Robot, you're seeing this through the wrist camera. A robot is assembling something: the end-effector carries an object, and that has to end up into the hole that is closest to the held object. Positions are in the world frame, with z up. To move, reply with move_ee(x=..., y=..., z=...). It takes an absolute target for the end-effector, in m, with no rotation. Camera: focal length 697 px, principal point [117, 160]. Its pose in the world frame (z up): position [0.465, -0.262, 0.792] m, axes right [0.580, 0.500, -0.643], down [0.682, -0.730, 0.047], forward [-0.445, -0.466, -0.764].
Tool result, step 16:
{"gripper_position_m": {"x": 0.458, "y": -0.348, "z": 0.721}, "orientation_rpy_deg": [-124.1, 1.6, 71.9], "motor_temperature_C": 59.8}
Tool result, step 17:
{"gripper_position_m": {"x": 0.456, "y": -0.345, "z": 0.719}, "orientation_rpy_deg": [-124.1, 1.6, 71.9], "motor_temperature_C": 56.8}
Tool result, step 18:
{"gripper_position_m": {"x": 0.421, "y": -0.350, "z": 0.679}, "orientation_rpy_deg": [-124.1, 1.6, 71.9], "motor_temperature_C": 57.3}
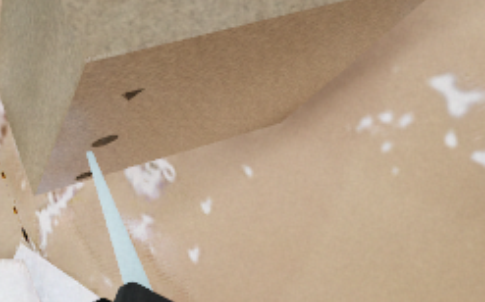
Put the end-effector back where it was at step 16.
move_ee(x=0.458, y=-0.348, z=0.721)
